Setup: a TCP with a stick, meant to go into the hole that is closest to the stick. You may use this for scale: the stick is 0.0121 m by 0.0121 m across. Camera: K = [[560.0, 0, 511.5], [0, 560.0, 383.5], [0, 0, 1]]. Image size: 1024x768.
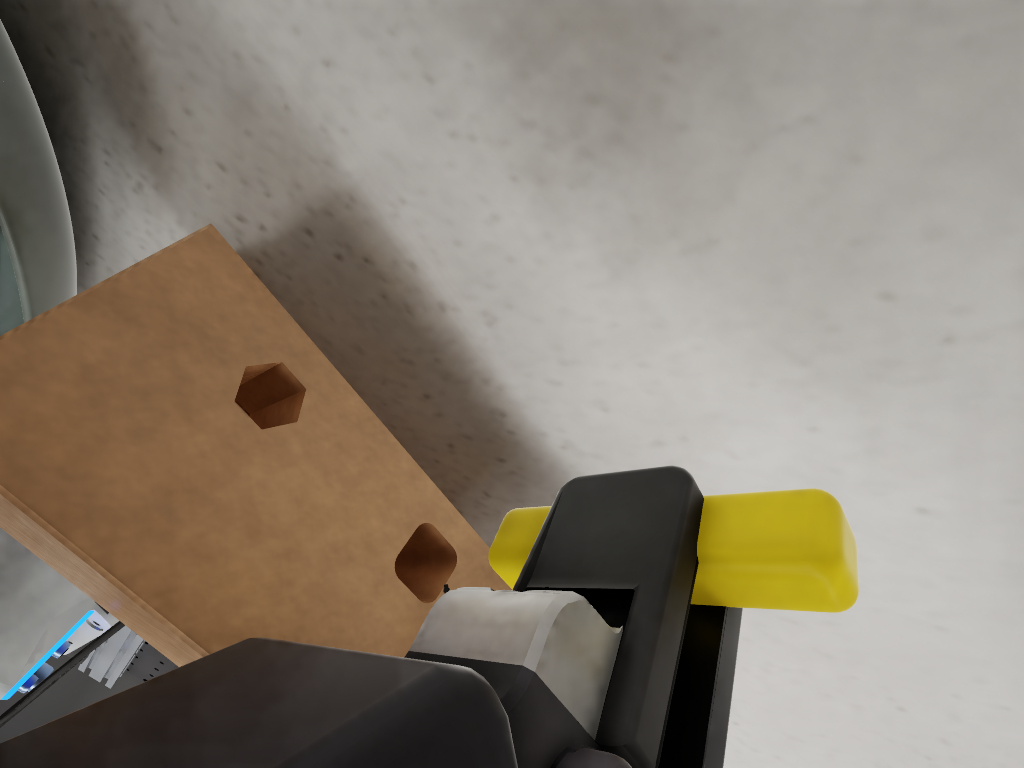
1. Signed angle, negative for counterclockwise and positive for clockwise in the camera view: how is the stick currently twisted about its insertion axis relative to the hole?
-5°
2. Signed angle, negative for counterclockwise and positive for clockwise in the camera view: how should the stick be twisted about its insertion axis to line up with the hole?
5°
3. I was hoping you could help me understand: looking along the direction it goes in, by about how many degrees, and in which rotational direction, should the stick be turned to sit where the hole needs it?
5° clockwise
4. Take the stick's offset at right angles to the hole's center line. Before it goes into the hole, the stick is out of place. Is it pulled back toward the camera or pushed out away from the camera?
Pulled back
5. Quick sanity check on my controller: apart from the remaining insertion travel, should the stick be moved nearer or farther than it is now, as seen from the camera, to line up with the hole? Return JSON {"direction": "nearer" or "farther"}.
{"direction": "farther"}
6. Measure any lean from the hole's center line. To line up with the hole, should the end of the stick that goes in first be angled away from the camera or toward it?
away
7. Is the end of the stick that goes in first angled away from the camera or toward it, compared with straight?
toward
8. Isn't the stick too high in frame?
Yes
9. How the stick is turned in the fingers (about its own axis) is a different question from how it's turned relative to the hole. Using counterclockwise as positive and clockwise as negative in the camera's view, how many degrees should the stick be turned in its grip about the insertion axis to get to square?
-5°
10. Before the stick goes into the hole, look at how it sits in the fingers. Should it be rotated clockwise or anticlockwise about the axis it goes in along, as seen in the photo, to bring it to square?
It should be rotated clockwise.
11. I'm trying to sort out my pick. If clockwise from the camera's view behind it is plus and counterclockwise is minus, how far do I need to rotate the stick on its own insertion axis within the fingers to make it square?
5°
